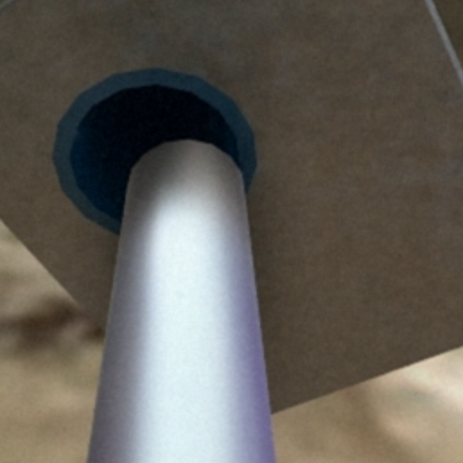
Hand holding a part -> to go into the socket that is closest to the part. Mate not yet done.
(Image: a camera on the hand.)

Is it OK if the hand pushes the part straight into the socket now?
No. Move the part 3.2 mm left and 2.3 mm towards the camera. Then slide it straight in.
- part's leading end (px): (185, 189)
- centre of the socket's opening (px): (154, 161)
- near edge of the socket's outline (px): (156, 84)
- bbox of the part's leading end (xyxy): [127, 139, 244, 235]
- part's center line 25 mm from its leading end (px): (182, 411)
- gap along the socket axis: 1.3 mm
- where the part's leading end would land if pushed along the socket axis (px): (185, 182)
